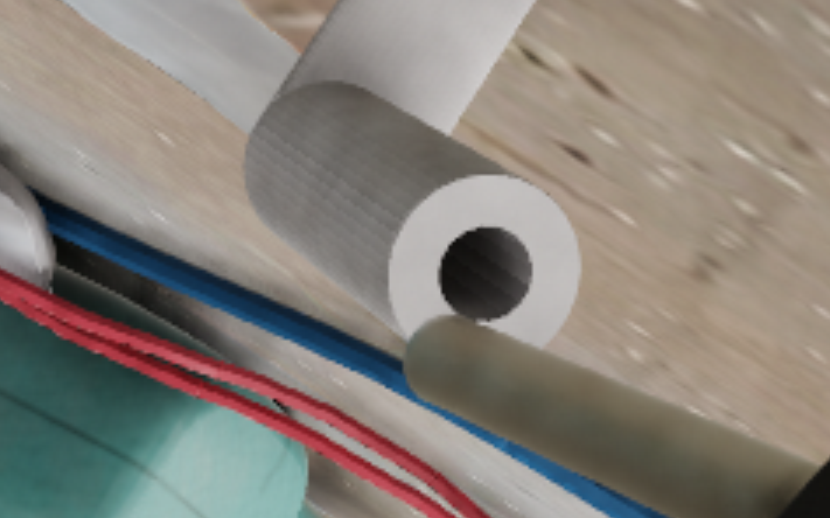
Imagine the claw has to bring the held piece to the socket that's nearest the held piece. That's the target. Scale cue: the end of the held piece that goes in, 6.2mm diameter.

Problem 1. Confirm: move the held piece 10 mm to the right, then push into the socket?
Not yet. Swing the held piece's back end 11° to the left, pivoting on its leading end. Then make that move, and push it straight in.
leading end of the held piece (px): (445, 359)
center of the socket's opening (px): (485, 274)
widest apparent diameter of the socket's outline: 98 px
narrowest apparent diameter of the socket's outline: 91 px
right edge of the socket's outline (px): (532, 269)
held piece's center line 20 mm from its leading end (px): (602, 429)
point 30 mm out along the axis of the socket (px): (631, 373)
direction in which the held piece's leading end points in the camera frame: [-0.59, -0.26, 0.77]
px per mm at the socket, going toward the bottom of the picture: 13.1
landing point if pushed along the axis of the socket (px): (353, 286)
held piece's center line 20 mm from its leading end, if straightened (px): (546, 440)
